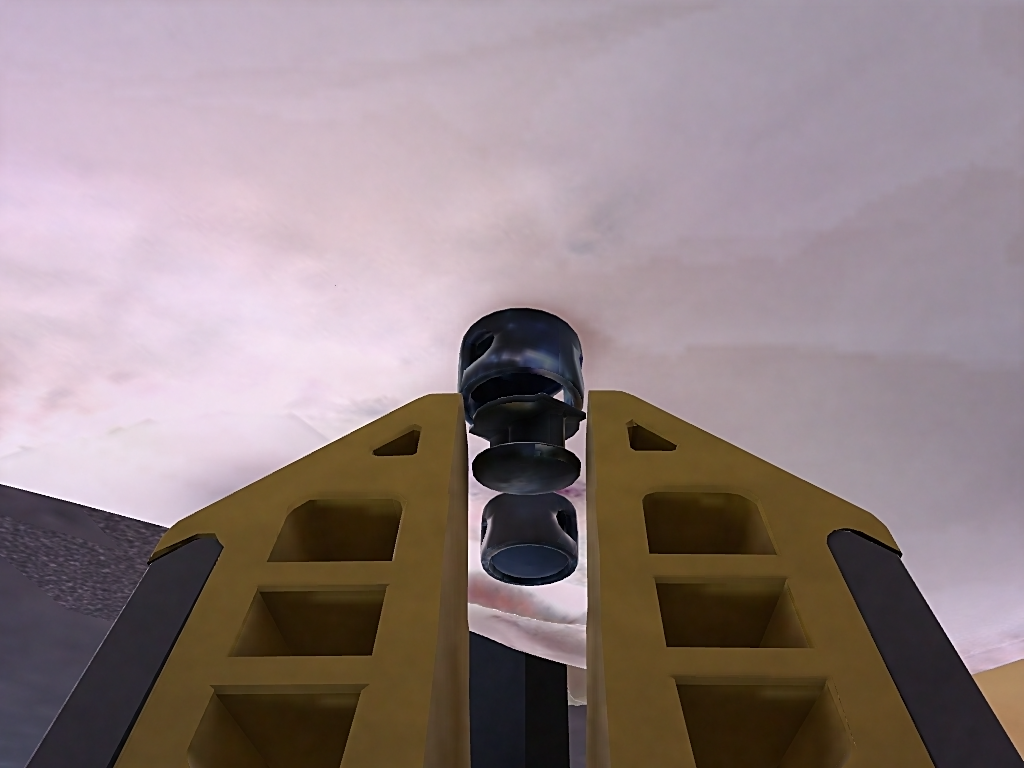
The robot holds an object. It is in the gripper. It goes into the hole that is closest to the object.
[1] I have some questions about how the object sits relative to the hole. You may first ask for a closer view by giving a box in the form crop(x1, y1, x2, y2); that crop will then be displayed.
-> crop(390, 310, 630, 550)
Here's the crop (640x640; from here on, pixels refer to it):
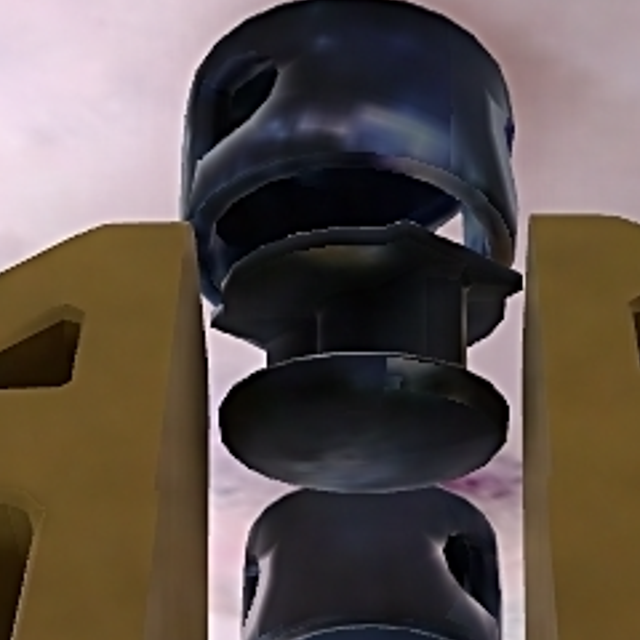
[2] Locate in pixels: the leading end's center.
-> (364, 289)
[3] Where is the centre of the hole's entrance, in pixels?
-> (348, 259)
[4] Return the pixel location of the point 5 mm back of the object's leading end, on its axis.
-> (363, 388)
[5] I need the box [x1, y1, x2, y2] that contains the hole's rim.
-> [210, 170, 486, 339]
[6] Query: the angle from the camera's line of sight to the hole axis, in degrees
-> 53 deg
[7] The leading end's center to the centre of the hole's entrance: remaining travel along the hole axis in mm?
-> 3 mm
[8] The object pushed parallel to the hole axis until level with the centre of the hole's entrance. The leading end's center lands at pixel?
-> (364, 230)
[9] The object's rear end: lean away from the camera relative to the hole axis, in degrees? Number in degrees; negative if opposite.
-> 11
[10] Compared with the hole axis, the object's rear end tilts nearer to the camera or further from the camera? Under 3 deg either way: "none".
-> further
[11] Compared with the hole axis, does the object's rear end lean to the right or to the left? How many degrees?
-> 0 deg
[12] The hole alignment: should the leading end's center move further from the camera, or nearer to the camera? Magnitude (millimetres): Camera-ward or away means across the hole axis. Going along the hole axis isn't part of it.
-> further, 2 mm
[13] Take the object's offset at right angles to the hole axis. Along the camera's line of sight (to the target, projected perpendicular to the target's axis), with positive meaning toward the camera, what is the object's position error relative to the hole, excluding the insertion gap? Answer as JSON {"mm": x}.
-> {"mm": 2}
